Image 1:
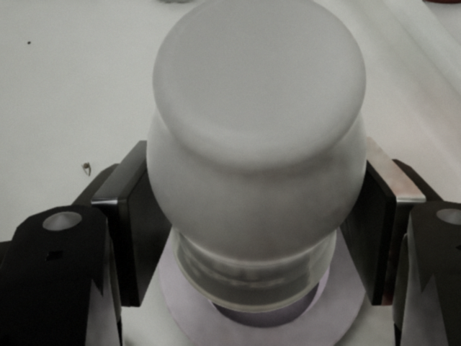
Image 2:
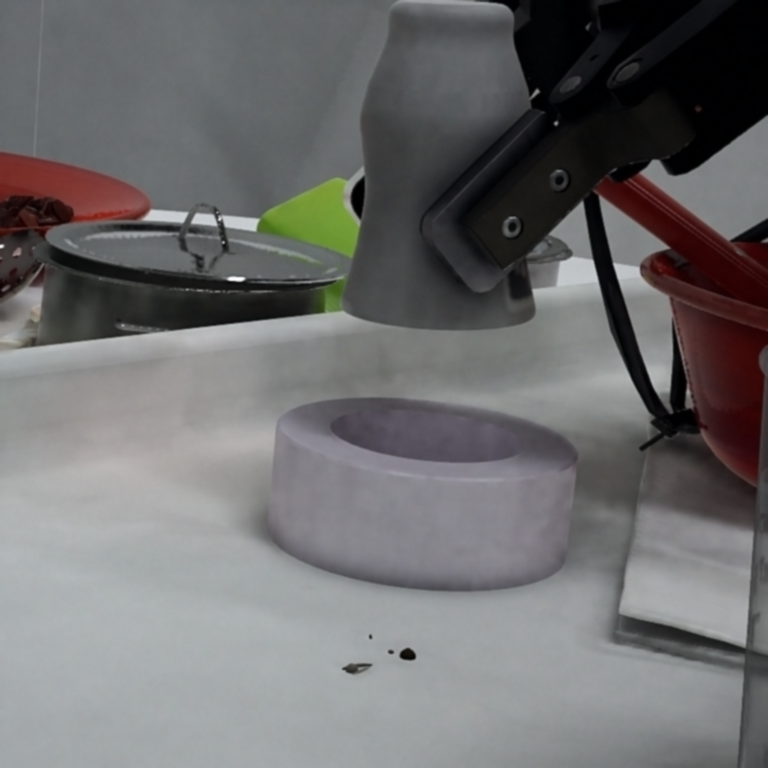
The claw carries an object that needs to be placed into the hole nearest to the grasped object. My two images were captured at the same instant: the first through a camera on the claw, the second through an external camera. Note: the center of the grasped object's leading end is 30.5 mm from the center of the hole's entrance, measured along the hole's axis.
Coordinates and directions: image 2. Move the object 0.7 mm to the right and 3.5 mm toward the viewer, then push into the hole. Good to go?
No. That move goes the wrong way. Swing the object's top 3° to the right, pivoting on its leading end. Shift the object 0.7 mm to the right and 3.5 mm away from the viewer. Then push it straight in.
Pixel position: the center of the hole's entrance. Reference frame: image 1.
(261, 255)
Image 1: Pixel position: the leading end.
(252, 227)
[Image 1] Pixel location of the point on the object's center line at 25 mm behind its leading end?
(253, 192)
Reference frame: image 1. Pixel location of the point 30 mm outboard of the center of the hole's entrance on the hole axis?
(262, 234)
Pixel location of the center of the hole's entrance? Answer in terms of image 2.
(427, 435)
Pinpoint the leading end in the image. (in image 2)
(437, 310)
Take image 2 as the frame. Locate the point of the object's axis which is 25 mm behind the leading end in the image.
(442, 202)
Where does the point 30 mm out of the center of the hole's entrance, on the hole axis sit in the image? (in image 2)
(440, 310)
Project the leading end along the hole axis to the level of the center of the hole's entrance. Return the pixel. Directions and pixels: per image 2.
(424, 438)
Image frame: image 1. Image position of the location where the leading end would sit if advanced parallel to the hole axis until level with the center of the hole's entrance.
(252, 249)
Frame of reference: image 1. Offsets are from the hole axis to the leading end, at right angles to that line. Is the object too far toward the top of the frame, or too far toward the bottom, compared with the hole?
Too far toward the top
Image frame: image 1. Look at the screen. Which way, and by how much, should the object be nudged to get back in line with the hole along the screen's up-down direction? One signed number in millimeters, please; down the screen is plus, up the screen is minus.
+2.1 mm
